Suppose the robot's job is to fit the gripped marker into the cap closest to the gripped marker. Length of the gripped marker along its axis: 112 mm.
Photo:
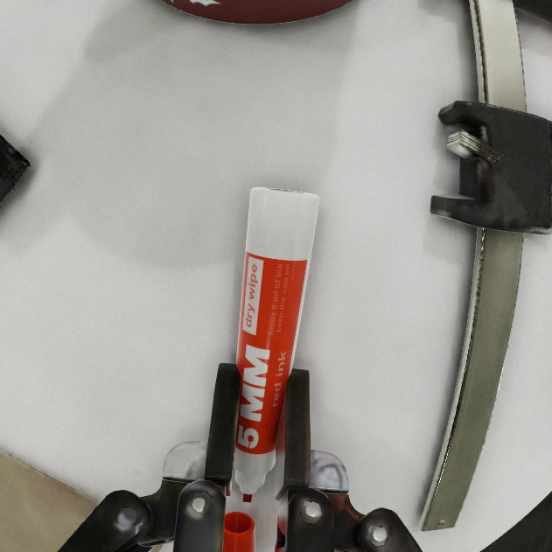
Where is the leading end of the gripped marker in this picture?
[247, 499]
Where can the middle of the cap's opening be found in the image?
[236, 522]
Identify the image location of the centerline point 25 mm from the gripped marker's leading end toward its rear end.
[253, 452]
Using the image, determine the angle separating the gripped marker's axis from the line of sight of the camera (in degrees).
42°
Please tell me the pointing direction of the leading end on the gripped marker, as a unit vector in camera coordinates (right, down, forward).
[-0.10, 0.88, 0.46]
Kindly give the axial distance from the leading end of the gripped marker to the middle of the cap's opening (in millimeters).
13.4 mm
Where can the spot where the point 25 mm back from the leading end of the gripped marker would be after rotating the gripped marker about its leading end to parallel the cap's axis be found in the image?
[251, 446]
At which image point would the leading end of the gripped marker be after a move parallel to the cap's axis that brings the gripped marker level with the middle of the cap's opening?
[245, 523]
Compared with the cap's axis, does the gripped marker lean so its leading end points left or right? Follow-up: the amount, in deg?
left, 2°
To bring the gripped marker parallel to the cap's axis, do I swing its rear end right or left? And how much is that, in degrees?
left, 2°
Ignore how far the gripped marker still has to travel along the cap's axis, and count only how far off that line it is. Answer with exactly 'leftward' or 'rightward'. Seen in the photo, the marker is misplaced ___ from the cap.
rightward
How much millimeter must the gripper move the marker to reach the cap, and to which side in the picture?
3.4 mm to the left
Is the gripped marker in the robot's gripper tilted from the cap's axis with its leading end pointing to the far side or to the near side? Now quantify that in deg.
far side, 8°
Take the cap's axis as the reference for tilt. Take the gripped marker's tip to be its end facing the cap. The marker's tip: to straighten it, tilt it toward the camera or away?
Toward, by 8°.
